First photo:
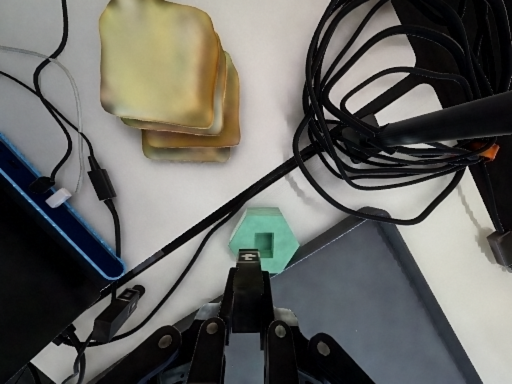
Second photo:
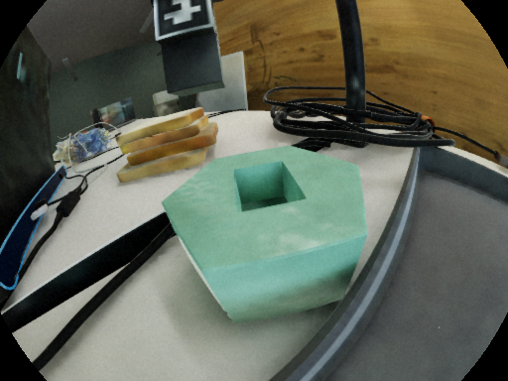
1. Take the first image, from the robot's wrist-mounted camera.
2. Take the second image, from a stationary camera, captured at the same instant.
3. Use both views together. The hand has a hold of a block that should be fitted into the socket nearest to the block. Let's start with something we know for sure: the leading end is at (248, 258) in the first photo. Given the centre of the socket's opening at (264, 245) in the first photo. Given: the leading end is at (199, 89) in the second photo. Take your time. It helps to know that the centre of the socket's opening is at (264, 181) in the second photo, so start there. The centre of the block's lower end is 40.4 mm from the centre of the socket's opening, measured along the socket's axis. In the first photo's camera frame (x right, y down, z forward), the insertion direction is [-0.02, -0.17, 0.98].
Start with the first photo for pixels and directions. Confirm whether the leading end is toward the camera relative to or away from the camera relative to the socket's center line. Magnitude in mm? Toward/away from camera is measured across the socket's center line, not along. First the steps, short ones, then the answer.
The first photo: leading end at (248, 258), socket at (264, 245)
The second photo: leading end at (199, 89), socket at (264, 181)
Let g be the gap along the axis, d the offset away from the first photo's camera, and s the offset to the right in the first photo
s ≈ -18.2 mm
In the first photo it looks 10.1 mm out along the axis: 0.48 g + 0.88 d + 0.08 s = 10.1
In the second photo it looks 38.2 mm out along the axis: 0.88 g - 0.47 d + 0.08 s = 38.2
Solving: g = 40.3 mm, d = -8.9 mm
=> Toward, 8.9 mm
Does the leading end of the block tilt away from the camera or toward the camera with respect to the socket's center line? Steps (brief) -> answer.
If it were straight, the block would be seen about 32° from end-on
It's seen about 26° from end-on
Its rear end leans 32 - 26 = 6° toward the camera, so its leading end points away from the camera
=> Away
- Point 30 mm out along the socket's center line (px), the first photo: (265, 259)
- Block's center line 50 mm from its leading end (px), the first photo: (248, 291)
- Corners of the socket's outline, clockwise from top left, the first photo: (254, 232), (274, 232), (273, 258), (254, 258)
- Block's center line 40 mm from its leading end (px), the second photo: (188, 4)
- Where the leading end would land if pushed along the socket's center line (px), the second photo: (220, 181)
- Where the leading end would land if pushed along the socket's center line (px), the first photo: (249, 239)
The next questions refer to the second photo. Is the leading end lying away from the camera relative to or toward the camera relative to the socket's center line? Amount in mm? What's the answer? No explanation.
Away, 8.3 mm
